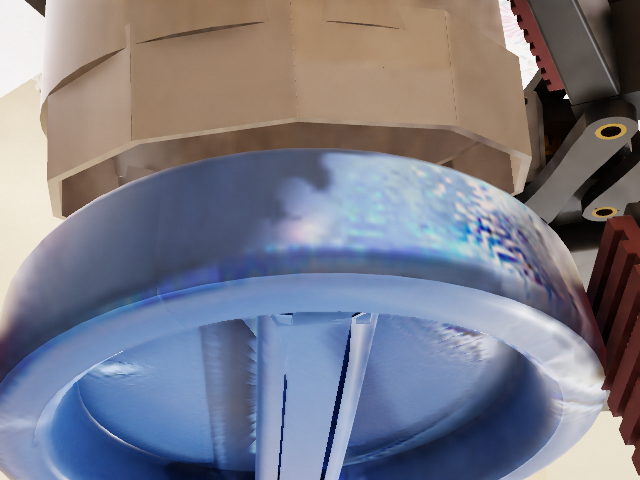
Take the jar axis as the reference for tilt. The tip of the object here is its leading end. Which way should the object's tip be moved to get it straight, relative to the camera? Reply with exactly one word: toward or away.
toward
